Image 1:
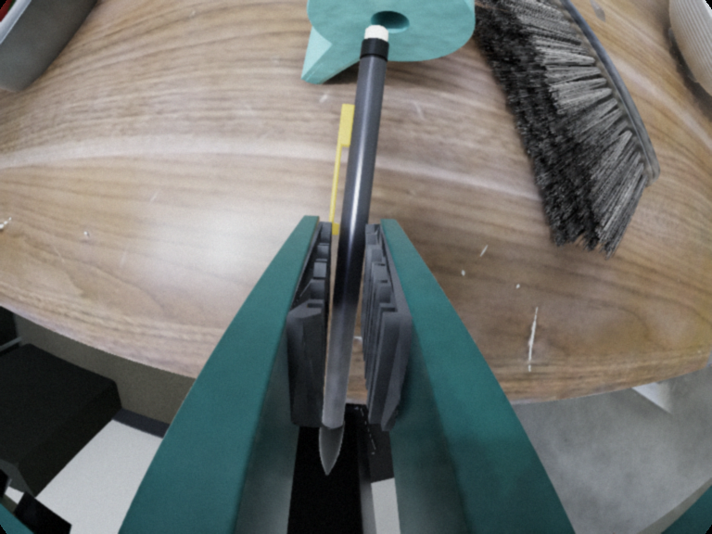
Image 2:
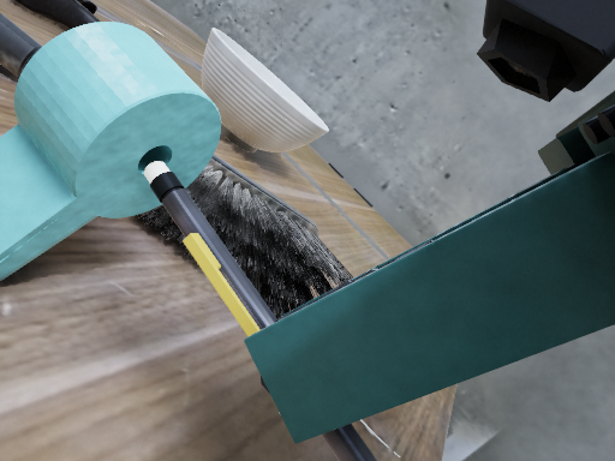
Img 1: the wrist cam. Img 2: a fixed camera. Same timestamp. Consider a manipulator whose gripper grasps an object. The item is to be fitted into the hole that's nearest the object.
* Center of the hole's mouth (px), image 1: (390, 22)
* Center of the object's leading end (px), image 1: (377, 29)
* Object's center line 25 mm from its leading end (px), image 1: (367, 110)
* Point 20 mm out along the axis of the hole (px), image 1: (383, 80)
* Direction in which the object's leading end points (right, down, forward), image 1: [0.11, -0.96, -0.25]
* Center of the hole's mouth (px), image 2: (155, 160)
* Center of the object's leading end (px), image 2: (153, 167)
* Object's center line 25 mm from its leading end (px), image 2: (202, 238)
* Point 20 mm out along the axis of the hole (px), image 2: (198, 209)
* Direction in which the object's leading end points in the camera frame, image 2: [-0.59, -0.77, 0.23]
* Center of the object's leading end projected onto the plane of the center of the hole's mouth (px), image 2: (146, 159)
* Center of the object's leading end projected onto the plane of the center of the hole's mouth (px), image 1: (378, 21)

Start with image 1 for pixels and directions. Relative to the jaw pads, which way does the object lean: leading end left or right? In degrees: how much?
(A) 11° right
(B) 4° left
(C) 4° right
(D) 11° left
C

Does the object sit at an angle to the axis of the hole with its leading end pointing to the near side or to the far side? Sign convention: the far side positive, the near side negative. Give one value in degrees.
-6

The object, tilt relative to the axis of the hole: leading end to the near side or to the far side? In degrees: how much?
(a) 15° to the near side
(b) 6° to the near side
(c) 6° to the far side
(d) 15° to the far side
b

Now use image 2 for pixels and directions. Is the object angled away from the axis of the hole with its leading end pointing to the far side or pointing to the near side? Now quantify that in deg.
3° to the near side

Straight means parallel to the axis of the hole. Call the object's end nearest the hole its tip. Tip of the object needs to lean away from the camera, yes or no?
Yes
